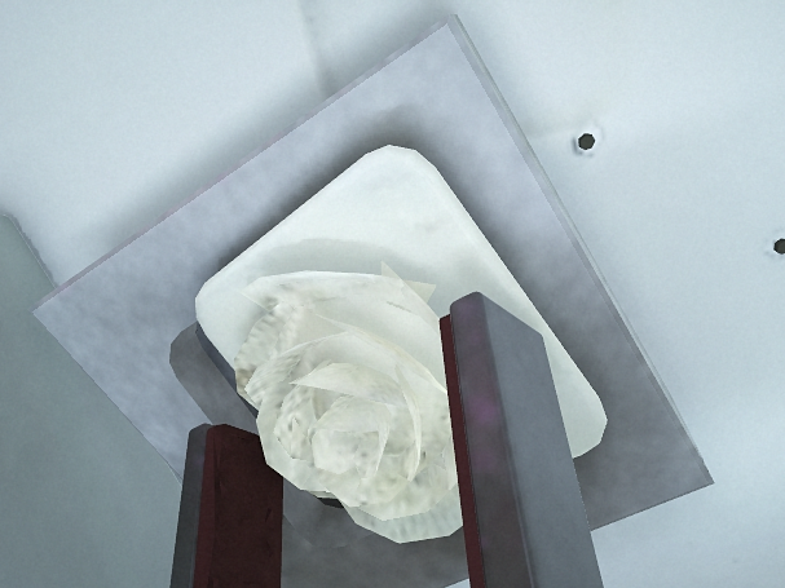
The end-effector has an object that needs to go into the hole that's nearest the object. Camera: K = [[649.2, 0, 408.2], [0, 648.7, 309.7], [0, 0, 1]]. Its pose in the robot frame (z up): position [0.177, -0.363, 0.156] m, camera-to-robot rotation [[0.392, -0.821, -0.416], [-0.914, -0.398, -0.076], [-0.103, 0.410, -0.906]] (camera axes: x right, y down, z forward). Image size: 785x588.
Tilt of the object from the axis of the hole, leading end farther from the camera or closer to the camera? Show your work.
Leading end at [385, 359]
20 mm back along its center line: [343, 426]
If it were straight, that would be at [368, 419]
The difference has a component of 16.0 px farther from the camera
At about 5.12 px/mm, that's 16.0 / 5.12 = 3.1 mm
Its back end leans asin(3.1 / 20) = 9° that way, so its leading end points closer to the camera
So: closer
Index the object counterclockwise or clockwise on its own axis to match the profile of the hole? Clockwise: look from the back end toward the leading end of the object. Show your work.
Across its leading end, its midline runs from [276, 223] to [482, 481]
Matched to the hole, that would run from [285, 216] to [471, 484]
So it's rolled about 4° counterclockwise
So: clockwise
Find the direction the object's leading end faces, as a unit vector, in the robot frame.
[0.17, -0.15, -0.97]
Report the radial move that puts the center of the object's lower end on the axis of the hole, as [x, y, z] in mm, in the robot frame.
[-21.4, 2.1, 0.0]
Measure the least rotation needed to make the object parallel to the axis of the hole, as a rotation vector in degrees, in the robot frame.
[9, 10, 0]
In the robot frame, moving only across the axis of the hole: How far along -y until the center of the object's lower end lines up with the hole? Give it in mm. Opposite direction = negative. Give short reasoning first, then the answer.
Move right ≈ -4.5 mm, along [0.11, -0.99, 0.00]
Move farther from the camera ≈ 21.1 mm, along [-0.99, -0.11, 0.00]
y: -4.5 × -0.99 + 21.1 × -0.11 = 2.1 mm
So: -2.1
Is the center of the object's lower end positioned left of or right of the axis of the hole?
right
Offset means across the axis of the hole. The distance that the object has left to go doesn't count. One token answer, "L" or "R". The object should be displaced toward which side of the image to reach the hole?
L
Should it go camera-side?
No.
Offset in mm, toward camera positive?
21.1 mm
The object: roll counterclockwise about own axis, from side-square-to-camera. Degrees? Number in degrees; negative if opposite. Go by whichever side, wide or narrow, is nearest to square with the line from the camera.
-25
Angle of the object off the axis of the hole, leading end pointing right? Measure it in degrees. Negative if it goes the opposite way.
10
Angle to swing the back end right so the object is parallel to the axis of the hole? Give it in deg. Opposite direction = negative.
10
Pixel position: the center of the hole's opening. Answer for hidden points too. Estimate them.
[348, 403]
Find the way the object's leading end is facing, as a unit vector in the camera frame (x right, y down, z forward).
[0.31, -0.48, 0.82]
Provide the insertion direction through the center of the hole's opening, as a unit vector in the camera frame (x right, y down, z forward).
[0.10, -0.41, 0.91]
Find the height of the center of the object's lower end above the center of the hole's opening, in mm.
13.7 mm
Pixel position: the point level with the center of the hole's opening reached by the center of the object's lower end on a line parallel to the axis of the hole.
[394, 328]
